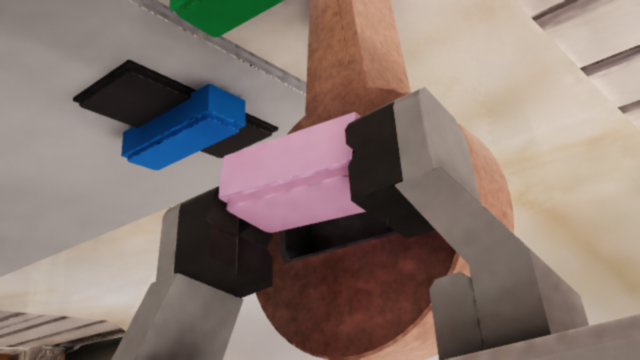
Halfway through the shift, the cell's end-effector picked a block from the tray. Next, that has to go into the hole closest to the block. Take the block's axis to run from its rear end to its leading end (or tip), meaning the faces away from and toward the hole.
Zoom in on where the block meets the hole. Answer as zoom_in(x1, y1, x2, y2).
zoom_in(220, 20, 560, 360)
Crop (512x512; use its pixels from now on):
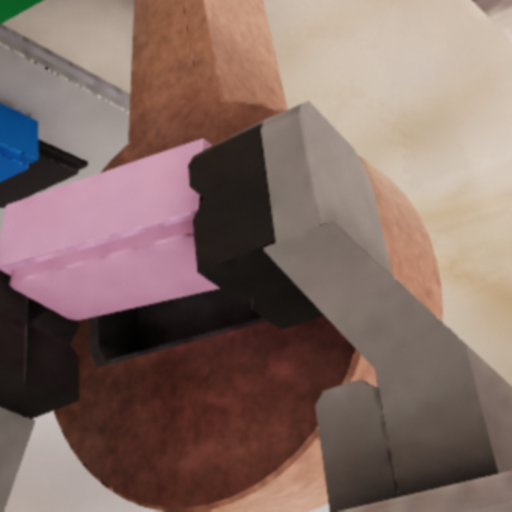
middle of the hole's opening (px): (182, 295)
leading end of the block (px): (167, 266)
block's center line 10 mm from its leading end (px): (121, 235)
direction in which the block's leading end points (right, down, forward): [0.60, 0.42, 0.69]
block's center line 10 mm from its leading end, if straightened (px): (116, 247)
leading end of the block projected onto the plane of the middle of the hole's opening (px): (209, 281)
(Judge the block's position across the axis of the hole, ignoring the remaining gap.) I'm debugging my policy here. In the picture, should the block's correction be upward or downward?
Downward
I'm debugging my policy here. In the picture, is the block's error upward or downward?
Upward
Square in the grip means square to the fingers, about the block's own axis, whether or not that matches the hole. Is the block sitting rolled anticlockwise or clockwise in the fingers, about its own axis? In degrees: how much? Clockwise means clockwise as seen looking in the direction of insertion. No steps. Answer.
9° clockwise
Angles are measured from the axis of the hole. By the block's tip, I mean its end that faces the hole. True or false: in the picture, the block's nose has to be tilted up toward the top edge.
True
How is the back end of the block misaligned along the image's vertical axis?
Tilted up
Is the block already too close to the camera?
Yes
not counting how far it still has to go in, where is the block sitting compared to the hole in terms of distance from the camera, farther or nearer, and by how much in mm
nearer, 4.0 mm
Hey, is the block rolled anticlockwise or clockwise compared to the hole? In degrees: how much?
2° clockwise
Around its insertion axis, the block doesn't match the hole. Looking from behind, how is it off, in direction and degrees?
Clockwise by 2°
